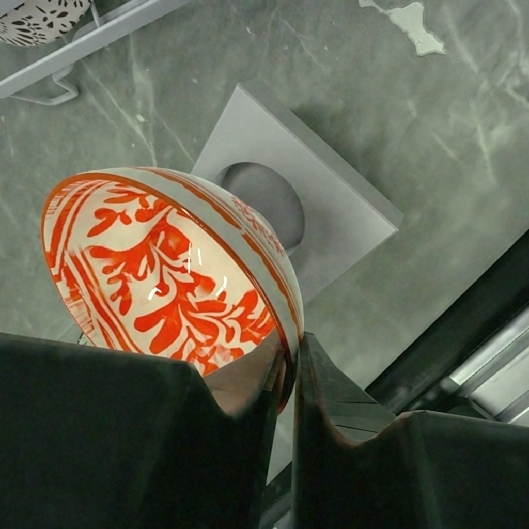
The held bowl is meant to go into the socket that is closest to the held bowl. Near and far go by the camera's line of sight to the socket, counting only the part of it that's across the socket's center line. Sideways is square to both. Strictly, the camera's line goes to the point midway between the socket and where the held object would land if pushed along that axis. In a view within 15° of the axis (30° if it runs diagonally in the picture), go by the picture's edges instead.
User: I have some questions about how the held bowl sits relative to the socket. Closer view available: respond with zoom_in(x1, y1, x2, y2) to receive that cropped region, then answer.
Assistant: zoom_in(110, 90, 370, 350)
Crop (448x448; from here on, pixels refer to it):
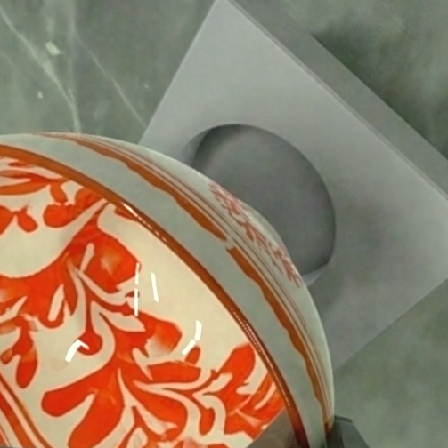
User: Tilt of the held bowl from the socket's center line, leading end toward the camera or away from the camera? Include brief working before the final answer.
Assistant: If it were straight, the held bowl would be seen about 41° from end-on
It's seen about 44° from end-on
Its rear end leans 44 - 41 = 3° away from the camera, so its leading end points toward the camera
=> Toward
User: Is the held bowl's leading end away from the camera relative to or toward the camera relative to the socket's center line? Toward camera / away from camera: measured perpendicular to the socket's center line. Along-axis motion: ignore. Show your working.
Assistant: Leading end at (223, 265), socket at (248, 216)
Gap along the axis ≈ 8.3 mm
Pushed straight in, it lands at (236, 252)
Its miss has a component of 33.0 px away from the camera
Scale that way ≈ 2.66 px/mm
Offset = 33.0 / 2.66 = 12.4 mm
=> Away
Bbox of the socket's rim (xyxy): [169, 123, 335, 296]
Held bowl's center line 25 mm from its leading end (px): (174, 309)
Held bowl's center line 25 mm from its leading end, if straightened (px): (178, 308)
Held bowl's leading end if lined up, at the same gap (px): (234, 228)
